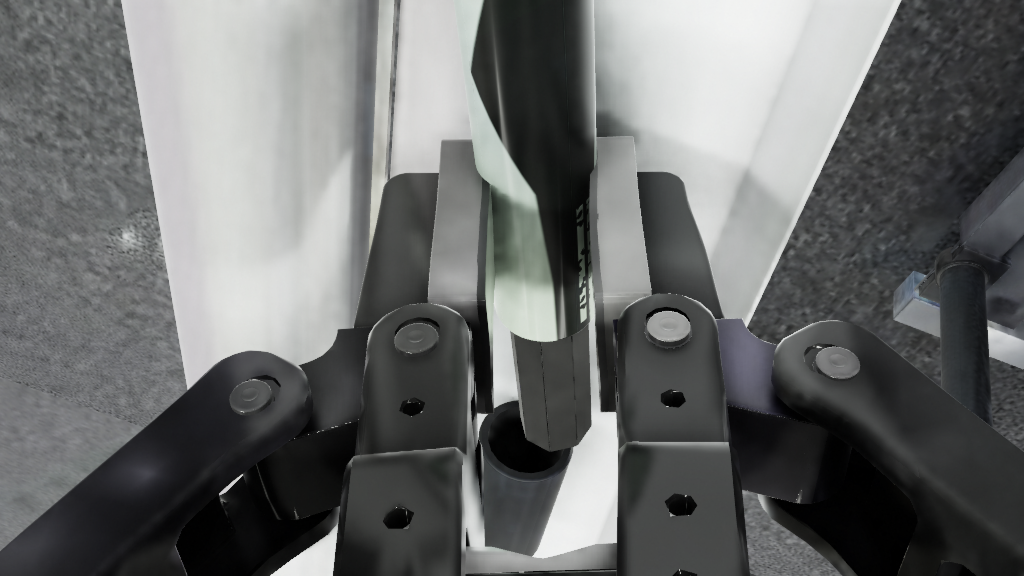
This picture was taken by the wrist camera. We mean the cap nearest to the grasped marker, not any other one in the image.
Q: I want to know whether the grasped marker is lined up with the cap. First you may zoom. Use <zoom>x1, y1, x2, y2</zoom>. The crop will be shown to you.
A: <zoom>400, 220, 710, 530</zoom>
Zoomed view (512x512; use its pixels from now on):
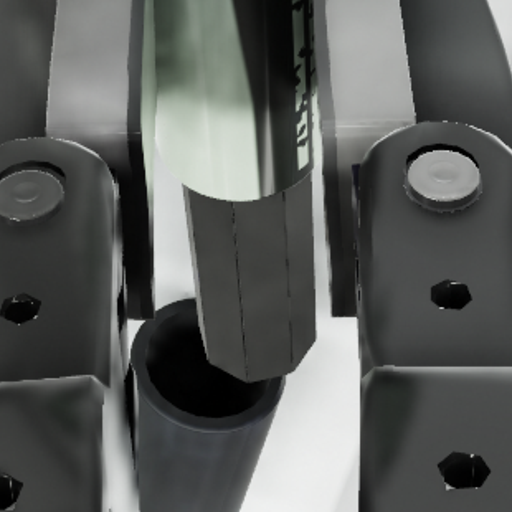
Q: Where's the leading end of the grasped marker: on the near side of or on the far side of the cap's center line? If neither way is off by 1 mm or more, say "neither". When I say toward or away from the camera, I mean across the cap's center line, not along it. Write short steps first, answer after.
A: Leading end at (257, 331), cap at (209, 361)
Gap along the axis ≈ 6.5 mm
Pushed straight in, it lands at (248, 361)
Its miss has a component of 10.9 px to the far side
Scale that way ≈ 7.08 px/mm
Offset = 10.9 / 7.08 = 1.5 mm
Final answer: far side
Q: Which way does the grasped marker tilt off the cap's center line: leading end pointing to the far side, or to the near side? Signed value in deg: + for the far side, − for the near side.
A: 3
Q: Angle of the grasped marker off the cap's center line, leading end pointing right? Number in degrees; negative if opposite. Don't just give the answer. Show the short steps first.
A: Leading end at (257, 331)
50 mm back along its center line: (236, 46)
If it were straight, that would be at (342, 46)
The difference has a component of 102.5 px left
At about 10.49 px/mm, that's 102.5 / 10.49 = 9.8 mm
Its back end leans asin(9.8 / 50) = 11° that way, so its leading end points right
Final answer: 11
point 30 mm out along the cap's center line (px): (249, 211)
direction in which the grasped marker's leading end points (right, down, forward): [0.07, 0.64, 0.77]
